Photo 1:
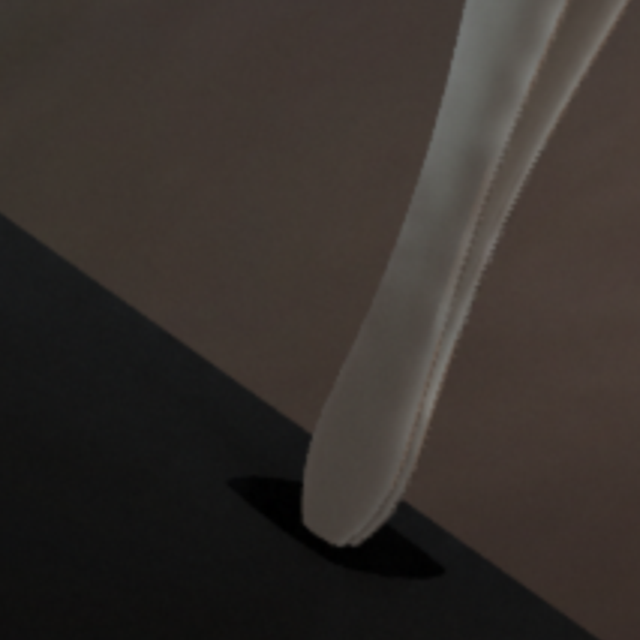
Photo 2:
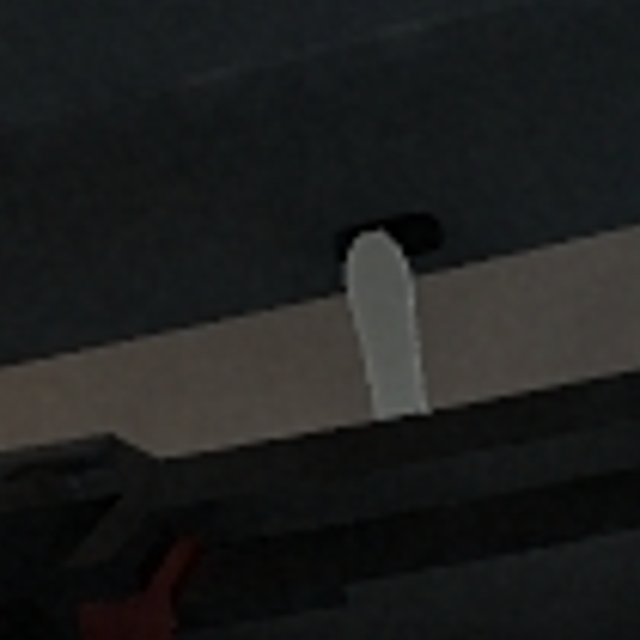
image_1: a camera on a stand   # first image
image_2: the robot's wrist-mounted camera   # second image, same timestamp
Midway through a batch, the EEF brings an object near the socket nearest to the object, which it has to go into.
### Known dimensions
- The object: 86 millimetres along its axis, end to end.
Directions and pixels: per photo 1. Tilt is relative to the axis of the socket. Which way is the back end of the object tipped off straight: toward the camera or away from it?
The back end is tipped toward the camera.

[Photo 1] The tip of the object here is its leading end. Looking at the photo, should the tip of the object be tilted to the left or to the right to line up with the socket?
To the left.

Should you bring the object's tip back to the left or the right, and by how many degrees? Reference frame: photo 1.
The left, 4°

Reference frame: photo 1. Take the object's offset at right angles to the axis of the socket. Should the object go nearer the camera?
No
